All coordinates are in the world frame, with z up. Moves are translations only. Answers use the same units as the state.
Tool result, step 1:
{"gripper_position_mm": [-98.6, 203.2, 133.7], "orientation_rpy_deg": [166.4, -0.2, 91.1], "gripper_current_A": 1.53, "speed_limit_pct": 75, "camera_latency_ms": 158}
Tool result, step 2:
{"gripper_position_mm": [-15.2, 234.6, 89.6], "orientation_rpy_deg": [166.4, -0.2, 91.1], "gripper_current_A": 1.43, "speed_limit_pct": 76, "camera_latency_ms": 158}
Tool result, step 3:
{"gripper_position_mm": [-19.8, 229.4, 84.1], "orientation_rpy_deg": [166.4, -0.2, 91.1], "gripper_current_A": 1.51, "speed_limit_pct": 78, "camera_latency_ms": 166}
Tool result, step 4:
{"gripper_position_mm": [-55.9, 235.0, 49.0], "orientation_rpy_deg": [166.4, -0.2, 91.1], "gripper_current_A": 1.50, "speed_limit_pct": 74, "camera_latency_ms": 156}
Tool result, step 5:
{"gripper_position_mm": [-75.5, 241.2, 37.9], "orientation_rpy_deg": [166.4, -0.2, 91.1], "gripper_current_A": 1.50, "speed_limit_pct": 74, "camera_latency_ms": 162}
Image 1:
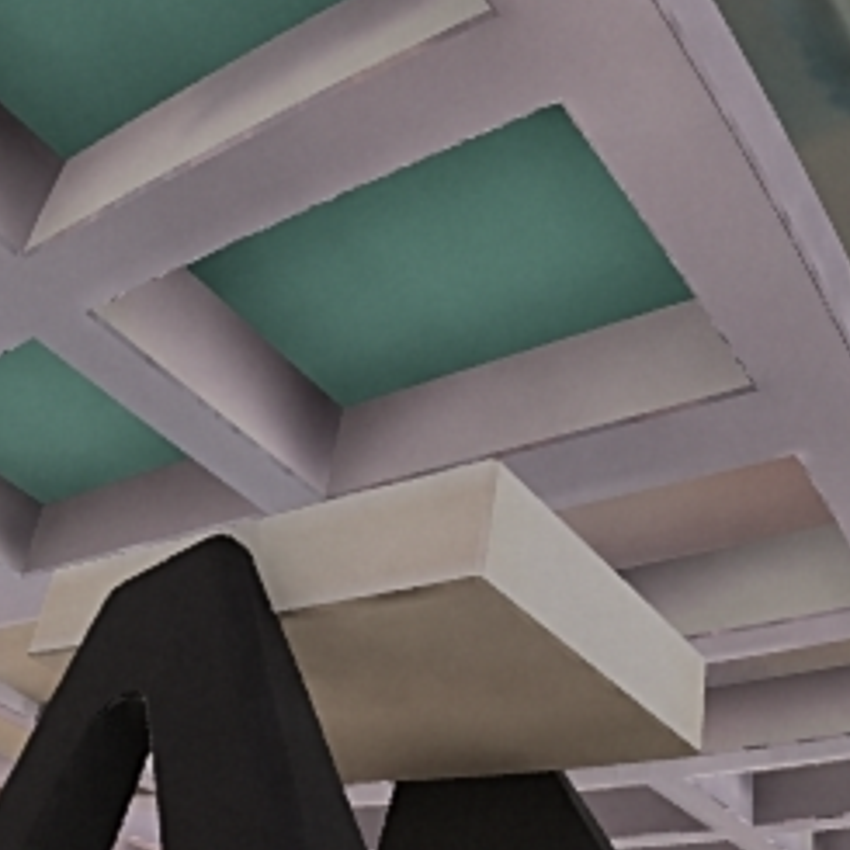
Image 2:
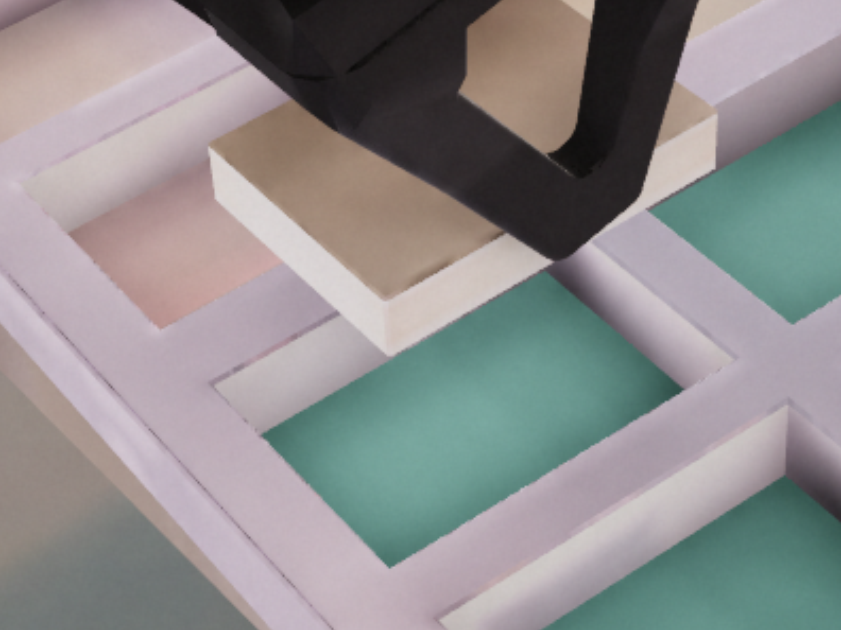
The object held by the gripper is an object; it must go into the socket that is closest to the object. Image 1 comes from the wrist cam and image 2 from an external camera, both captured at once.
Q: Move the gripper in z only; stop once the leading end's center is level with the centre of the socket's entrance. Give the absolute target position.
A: [-75.5, 241.2, 11.6]
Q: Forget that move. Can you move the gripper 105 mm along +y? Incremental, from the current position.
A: [0.0, 105.0, 0.0]
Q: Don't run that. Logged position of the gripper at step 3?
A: [-19.8, 229.4, 84.1]
